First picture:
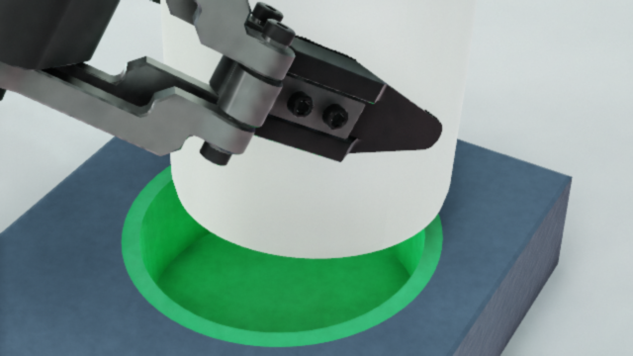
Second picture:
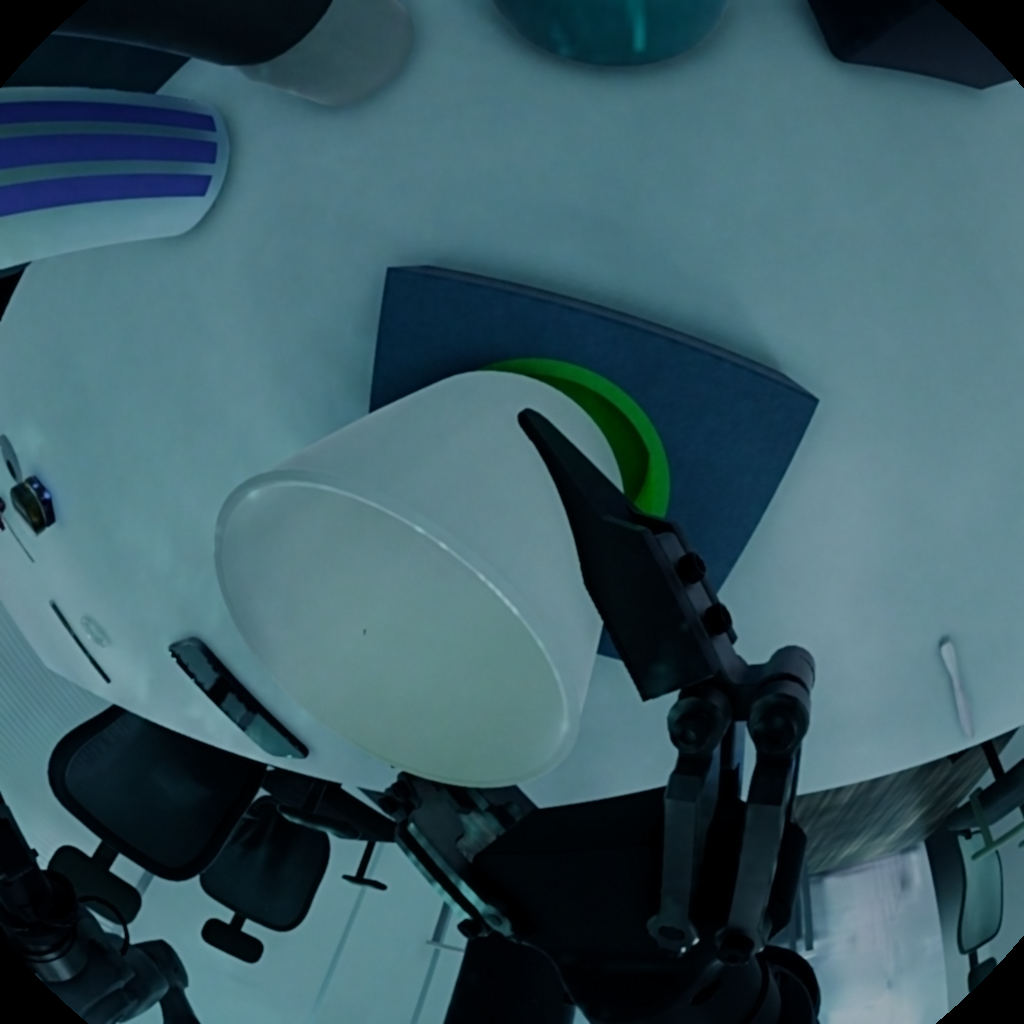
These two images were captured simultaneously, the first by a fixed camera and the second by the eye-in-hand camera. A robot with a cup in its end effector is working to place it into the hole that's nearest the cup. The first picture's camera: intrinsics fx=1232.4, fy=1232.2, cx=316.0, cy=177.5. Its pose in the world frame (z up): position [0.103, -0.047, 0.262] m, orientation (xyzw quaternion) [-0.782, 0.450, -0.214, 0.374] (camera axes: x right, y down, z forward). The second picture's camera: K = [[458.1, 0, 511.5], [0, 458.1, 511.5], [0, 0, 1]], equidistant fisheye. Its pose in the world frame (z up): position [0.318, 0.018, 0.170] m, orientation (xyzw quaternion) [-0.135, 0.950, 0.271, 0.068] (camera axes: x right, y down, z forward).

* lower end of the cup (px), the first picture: (310, 181)
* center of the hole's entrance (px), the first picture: (282, 229)
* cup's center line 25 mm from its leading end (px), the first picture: (314, 102)
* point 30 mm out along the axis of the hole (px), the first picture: (280, 143)
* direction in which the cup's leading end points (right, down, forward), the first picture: [-0.04, 0.84, 0.54]
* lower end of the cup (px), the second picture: (502, 488)
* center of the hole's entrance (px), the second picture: (535, 490)
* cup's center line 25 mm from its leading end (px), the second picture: (470, 529)
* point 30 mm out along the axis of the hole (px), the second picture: (518, 539)
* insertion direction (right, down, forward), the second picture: [0.20, -0.50, 0.84]
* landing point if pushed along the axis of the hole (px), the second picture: (510, 473)
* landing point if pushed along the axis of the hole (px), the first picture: (310, 213)
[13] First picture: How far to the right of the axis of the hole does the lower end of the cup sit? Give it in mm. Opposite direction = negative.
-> 8.1
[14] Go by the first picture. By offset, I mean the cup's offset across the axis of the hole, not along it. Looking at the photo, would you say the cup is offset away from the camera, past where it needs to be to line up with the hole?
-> Yes
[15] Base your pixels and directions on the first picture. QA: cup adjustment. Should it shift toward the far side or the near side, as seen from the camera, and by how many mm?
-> Near side, 6.5 mm
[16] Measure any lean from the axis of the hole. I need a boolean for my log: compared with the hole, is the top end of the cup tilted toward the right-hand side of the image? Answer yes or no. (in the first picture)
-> yes
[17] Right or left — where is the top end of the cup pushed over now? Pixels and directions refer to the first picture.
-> It is pushed over to the right.
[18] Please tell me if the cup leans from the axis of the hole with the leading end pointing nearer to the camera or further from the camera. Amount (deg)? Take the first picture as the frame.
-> 6° nearer
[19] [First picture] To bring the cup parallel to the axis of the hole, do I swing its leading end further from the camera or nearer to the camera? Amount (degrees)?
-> 6° further
